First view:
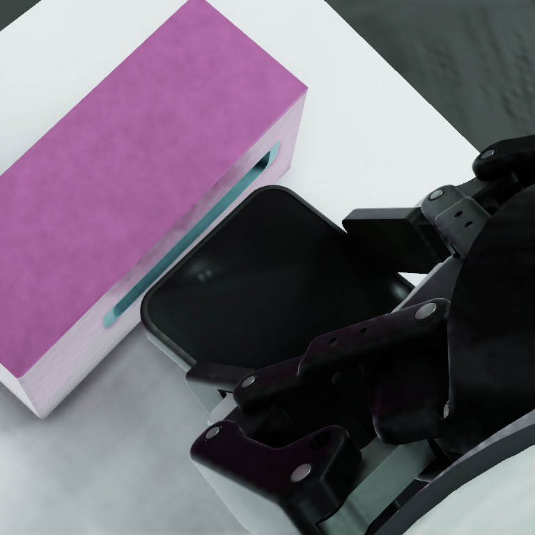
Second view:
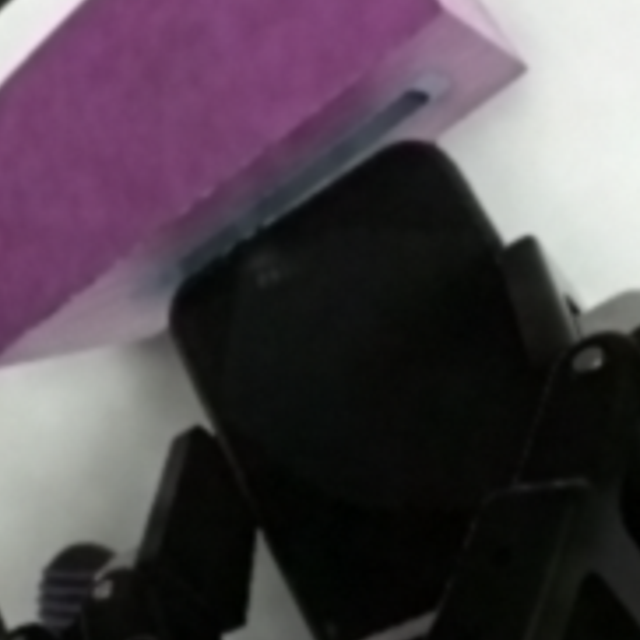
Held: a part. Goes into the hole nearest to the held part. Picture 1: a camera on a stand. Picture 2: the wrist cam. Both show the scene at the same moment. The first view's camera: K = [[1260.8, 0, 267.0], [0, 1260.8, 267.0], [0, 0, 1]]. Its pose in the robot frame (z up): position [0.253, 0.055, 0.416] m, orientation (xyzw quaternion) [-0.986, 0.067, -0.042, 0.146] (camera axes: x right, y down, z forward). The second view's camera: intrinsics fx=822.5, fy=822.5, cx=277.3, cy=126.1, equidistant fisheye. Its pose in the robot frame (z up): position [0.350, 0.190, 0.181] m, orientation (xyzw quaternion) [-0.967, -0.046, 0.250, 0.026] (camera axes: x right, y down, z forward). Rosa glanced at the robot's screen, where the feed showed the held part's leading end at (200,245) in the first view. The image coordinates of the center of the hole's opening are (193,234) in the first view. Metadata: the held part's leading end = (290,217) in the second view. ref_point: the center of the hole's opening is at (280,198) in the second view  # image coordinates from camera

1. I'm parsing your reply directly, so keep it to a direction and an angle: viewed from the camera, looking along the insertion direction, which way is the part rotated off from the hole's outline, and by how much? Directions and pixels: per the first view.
clockwise 7.4°

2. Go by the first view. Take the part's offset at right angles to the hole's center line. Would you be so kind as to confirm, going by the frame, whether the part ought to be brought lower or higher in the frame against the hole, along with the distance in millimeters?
Higher, 1 mm

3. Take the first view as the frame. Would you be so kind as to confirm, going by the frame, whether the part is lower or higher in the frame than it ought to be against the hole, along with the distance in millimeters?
Lower, 1 mm

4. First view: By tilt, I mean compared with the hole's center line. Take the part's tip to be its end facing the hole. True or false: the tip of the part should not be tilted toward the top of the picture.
False

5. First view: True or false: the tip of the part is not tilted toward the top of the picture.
True

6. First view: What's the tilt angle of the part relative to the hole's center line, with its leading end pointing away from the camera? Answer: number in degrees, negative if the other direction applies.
6.5
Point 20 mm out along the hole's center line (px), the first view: (240,275)
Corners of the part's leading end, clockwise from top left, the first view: (137,298), (261,181), (259,196), (138,312)
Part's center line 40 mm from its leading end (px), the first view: (296,323)
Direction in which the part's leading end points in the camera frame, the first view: [-0.75, -0.61, 0.26]
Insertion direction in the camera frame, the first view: [-0.74, -0.65, 0.15]
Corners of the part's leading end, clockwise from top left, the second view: (169,286), (402,131), (416,143), (193,290)
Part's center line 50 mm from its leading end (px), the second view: (407,442)
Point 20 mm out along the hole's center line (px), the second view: (330,285)
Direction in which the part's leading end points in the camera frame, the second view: [-0.42, -0.79, 0.44]
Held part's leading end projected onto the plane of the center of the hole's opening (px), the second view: (281,200)
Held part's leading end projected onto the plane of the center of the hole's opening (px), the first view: (191,237)

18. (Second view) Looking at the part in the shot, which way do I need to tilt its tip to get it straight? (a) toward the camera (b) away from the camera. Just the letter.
a
